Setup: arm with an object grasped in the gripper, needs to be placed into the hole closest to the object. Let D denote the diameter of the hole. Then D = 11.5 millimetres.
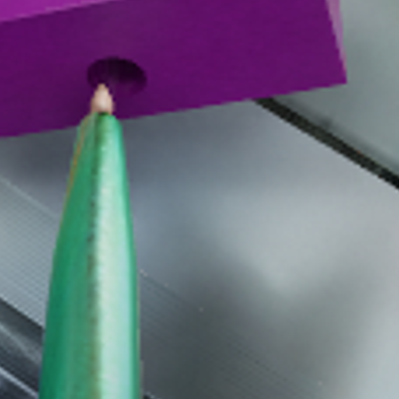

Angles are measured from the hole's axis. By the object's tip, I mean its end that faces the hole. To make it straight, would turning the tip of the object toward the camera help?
No
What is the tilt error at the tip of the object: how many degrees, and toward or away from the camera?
7° toward the camera
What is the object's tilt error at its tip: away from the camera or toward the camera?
The tip is off by 7° toward the camera.
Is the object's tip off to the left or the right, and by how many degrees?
The left, 5°
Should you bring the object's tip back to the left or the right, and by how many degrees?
The right, 5°
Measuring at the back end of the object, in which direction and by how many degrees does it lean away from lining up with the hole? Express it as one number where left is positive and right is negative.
-5°
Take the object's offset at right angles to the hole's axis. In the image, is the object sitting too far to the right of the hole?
No
